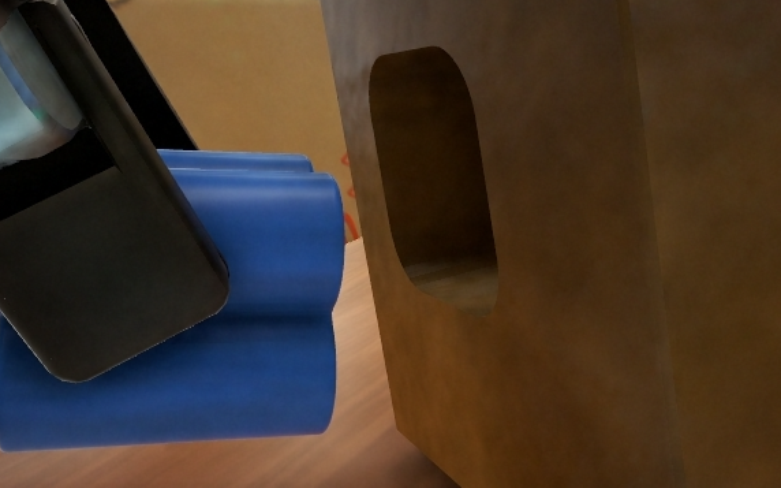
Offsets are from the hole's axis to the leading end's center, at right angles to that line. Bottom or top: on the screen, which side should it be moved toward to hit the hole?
top

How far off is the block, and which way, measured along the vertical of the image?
11.4 mm toward the bottom

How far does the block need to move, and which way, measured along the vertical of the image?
11.4 mm toward the top

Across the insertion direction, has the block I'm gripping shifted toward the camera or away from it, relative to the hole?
It has shifted toward the camera.

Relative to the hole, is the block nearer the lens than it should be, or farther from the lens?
Nearer

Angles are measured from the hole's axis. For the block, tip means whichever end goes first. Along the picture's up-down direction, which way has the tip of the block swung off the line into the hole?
Downward

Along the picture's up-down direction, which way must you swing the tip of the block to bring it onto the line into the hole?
Upward

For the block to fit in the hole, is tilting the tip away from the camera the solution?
Yes
